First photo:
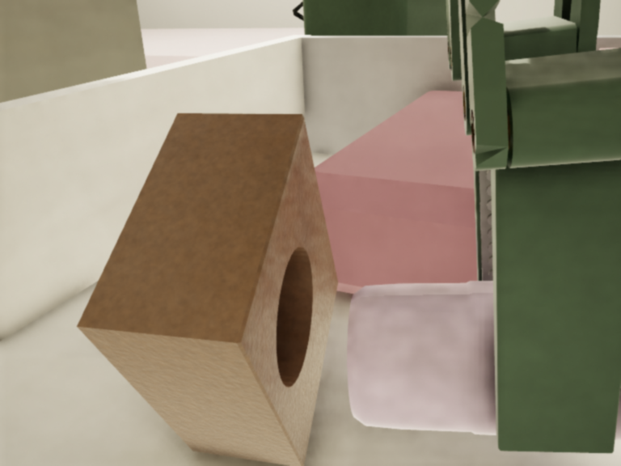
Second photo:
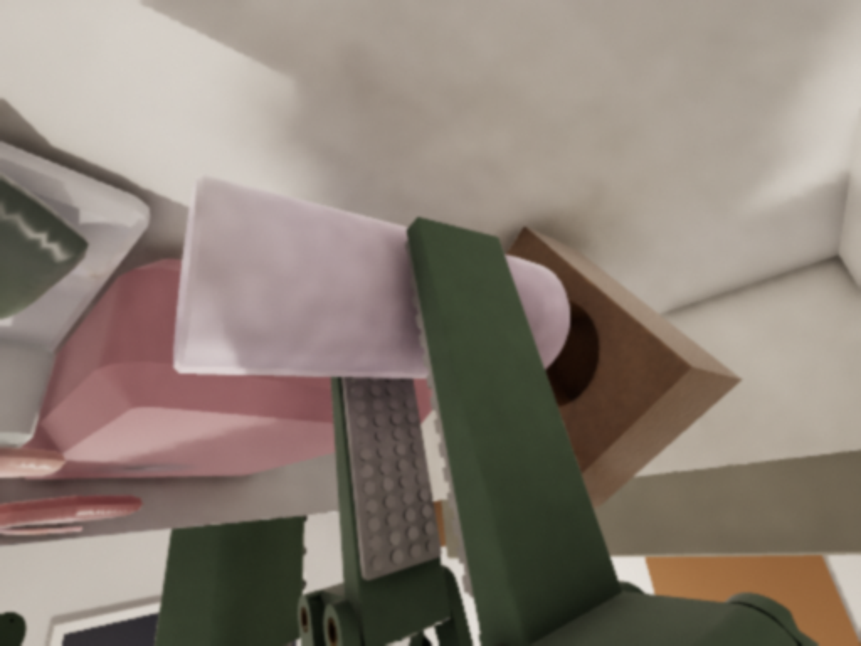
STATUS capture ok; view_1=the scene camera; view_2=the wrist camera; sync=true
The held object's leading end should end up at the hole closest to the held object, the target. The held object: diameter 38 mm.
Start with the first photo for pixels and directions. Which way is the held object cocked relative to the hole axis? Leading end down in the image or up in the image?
down
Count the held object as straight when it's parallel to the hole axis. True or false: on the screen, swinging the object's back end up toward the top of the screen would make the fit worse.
True
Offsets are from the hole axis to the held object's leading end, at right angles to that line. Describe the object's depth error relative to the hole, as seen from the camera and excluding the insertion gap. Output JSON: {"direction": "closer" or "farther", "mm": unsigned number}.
{"direction": "closer", "mm": 3.0}
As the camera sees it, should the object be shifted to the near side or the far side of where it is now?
the far side
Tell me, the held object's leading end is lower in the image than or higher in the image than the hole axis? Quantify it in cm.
0.87 cm lower
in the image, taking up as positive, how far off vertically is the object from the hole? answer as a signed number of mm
-8.7 mm
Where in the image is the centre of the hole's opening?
(296, 315)
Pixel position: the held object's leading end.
(355, 354)
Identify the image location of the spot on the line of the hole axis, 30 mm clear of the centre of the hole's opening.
(404, 325)
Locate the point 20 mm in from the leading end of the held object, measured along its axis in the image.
(432, 355)
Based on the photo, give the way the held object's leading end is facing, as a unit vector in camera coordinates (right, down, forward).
[-0.98, 0.03, 0.20]
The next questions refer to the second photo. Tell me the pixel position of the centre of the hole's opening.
(548, 351)
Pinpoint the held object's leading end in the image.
(528, 321)
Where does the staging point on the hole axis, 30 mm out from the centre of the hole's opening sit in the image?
(488, 339)
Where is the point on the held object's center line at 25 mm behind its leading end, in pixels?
(467, 312)
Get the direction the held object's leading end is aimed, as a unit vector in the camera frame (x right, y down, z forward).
[0.83, 0.09, 0.55]
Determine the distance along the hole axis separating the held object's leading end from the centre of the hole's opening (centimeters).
1.78
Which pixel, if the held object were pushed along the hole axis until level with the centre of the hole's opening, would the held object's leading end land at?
(561, 329)
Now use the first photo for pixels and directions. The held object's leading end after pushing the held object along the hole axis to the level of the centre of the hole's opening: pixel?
(290, 347)
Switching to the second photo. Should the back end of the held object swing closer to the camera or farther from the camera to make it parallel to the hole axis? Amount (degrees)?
1° closer
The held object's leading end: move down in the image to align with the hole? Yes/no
yes
